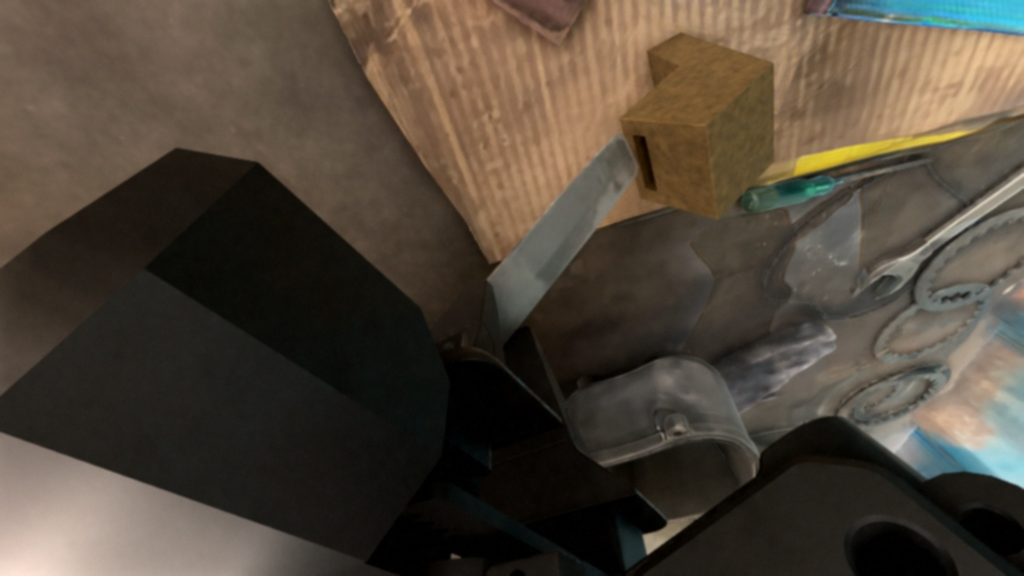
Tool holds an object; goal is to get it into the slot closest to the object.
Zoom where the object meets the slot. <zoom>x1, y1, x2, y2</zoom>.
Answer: <zoom>460, 50, 700, 290</zoom>
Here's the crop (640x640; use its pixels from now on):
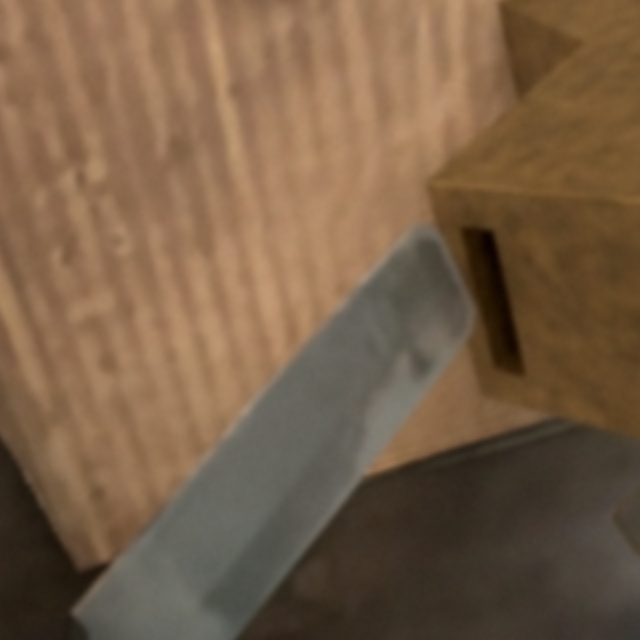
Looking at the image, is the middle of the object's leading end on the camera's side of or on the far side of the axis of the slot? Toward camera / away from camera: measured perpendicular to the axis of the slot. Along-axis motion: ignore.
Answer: Camera's side
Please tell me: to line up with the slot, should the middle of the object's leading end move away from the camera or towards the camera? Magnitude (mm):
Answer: Away, 3.8 mm
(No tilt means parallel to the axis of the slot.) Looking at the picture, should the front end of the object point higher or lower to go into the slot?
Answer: lower
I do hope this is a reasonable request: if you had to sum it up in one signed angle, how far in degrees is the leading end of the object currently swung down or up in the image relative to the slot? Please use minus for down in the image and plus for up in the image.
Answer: +7°
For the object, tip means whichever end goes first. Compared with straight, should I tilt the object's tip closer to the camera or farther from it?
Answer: Closer to the camera.
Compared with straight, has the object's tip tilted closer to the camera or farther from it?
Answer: Farther from the camera.
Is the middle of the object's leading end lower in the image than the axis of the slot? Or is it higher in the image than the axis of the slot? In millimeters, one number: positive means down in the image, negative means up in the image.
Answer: -9.1
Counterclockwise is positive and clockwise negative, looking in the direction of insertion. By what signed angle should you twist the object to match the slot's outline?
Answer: -8°
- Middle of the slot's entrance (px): (494,304)
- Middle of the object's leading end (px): (454,268)
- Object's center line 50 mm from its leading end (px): (280,479)
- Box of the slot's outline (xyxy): [459, 225, 527, 378]
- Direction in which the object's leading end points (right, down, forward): [0.62, -0.74, 0.25]
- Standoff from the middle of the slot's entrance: 4.0 mm
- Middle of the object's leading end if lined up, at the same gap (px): (479,318)
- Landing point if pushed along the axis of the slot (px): (469,254)
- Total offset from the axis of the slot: 9.9 mm
